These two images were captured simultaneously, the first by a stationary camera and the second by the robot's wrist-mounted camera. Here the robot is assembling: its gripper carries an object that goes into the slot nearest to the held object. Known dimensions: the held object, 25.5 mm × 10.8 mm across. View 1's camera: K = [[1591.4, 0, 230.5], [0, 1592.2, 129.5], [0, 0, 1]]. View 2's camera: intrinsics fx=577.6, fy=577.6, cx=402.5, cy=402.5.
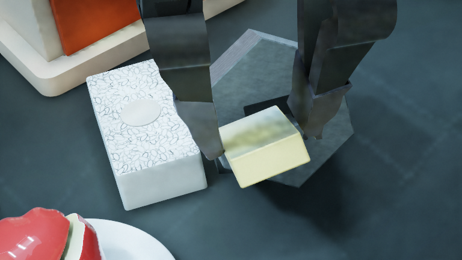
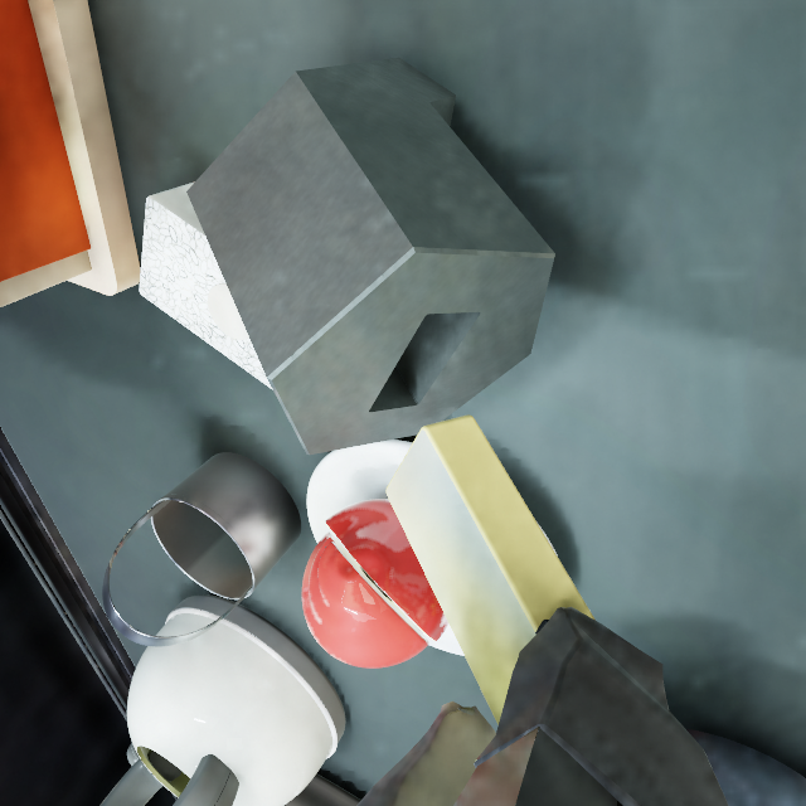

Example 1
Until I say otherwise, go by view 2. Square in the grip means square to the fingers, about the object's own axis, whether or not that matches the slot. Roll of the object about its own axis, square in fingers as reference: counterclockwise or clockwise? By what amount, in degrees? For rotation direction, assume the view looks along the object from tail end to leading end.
Counterclockwise, 14°

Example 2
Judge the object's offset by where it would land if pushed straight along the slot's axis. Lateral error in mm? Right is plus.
-8.0 mm

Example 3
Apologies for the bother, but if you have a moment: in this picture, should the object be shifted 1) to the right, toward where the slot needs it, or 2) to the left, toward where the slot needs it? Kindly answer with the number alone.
1

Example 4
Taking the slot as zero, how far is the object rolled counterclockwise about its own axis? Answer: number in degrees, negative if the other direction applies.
7

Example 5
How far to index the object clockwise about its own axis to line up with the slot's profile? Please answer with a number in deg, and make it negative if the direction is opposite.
7

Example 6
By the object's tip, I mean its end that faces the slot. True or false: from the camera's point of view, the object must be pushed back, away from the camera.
False

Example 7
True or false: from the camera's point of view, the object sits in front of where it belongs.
False

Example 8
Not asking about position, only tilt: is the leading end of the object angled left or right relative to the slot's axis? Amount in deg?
Right, 1°

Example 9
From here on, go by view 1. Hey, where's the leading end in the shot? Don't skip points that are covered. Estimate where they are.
[250, 129]

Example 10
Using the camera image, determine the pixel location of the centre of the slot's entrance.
[280, 113]

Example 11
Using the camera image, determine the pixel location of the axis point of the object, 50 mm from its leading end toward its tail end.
[263, 149]

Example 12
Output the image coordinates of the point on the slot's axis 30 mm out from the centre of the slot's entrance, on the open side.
[290, 123]

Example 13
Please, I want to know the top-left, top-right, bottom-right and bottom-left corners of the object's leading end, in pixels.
[214, 129], [276, 104], [286, 130], [224, 155]

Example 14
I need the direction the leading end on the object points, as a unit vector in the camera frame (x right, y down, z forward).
[-0.08, -0.14, 0.99]

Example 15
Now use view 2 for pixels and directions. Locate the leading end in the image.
[424, 453]

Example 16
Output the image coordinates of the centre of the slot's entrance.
[421, 364]

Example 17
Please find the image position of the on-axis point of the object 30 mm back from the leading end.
[500, 594]

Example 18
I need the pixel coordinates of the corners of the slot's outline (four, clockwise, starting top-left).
[426, 314], [481, 312], [418, 405], [367, 412]

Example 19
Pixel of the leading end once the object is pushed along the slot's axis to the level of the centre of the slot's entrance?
[399, 408]

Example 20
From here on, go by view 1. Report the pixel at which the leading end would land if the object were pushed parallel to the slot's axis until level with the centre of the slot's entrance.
[247, 125]
